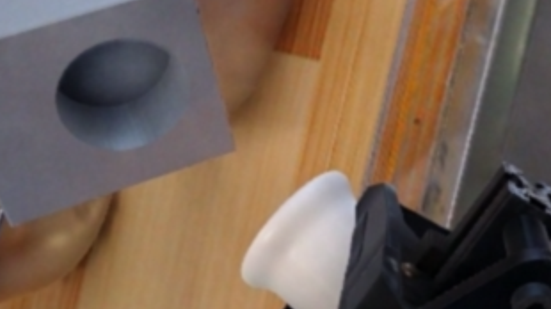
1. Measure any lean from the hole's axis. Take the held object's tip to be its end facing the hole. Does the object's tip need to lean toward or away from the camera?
It needs to lean away from the camera.
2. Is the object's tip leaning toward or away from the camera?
It's leaning toward the camera.
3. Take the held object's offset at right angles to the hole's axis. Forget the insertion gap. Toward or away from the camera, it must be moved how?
Toward the camera
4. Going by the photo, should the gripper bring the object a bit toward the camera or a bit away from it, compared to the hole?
A bit toward the camera, 9.4 mm.
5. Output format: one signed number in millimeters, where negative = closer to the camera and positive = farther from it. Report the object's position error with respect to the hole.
9.4
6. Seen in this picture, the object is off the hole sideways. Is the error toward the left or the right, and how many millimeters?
Toward the right, 21.6 mm
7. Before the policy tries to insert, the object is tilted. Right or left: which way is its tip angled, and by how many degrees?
Left, 22 degrees
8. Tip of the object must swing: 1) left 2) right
2
